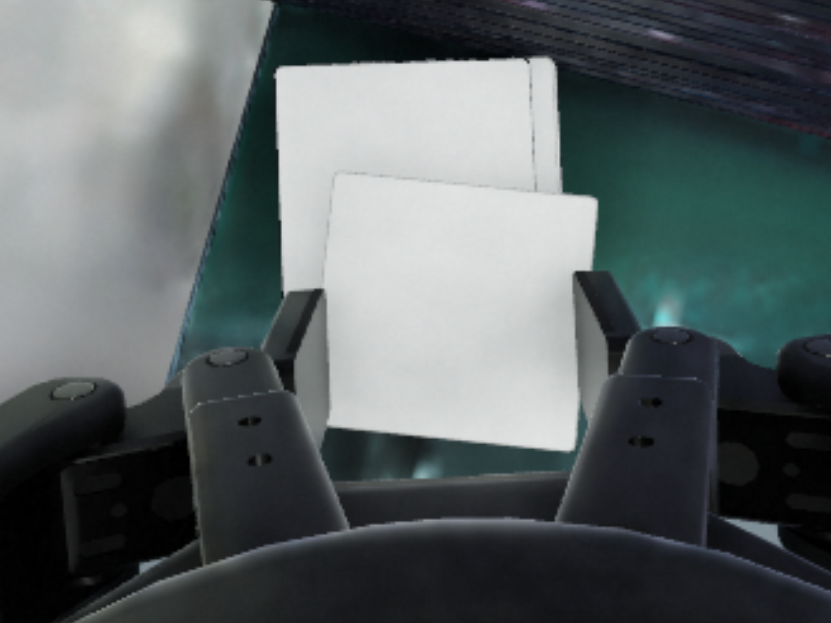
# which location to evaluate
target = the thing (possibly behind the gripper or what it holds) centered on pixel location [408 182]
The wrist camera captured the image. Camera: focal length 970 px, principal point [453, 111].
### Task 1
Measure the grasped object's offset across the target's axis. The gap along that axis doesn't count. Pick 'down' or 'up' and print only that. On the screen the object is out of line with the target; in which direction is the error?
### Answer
down
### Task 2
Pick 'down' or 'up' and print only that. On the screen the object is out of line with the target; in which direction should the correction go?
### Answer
up
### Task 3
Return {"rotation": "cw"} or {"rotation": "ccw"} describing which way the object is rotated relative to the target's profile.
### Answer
{"rotation": "cw"}
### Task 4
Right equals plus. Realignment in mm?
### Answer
-7.7 mm
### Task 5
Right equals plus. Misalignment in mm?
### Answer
7.7 mm
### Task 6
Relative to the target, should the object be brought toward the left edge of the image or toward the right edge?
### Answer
It should be brought toward the left edge.
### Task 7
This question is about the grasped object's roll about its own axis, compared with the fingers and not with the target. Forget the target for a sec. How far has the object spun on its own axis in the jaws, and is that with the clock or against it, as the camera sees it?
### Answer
9 degrees with the clock
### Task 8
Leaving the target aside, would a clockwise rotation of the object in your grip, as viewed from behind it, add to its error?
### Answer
Yes
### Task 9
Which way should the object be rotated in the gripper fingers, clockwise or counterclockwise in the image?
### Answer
Counterclockwise
